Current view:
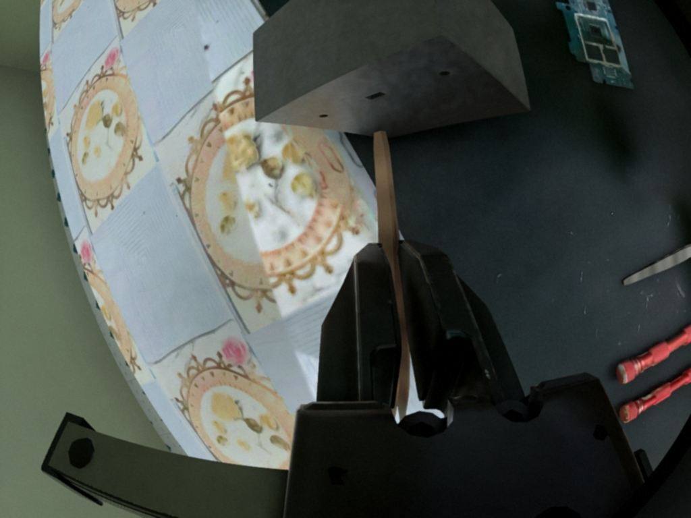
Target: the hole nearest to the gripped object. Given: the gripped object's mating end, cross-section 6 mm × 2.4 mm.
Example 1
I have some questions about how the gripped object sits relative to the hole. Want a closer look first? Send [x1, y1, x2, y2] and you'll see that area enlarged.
[290, 80, 450, 240]
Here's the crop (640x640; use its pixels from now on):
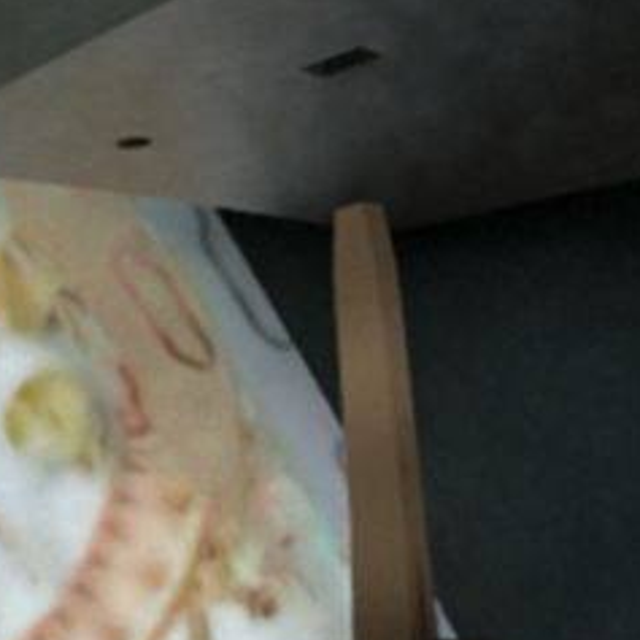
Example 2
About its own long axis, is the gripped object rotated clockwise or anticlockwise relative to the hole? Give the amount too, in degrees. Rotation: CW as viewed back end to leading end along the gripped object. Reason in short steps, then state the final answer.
Across its leading end, its midline runs from (347, 206) to (368, 208)
Matched to the hole, that would run from (349, 206) to (367, 209)
So it's rolled about 8° anticlockwise
Answer: anticlockwise, 8 degrees
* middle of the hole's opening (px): (341, 62)
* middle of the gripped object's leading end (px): (358, 207)
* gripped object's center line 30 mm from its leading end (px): (390, 556)
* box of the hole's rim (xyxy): [296, 46, 386, 77]
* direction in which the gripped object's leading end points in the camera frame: [-0.09, -0.98, -0.17]
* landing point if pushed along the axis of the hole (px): (342, 65)
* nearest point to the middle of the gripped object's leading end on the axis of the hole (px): (357, 205)
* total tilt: 1 degree
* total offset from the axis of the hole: 0.9 mm
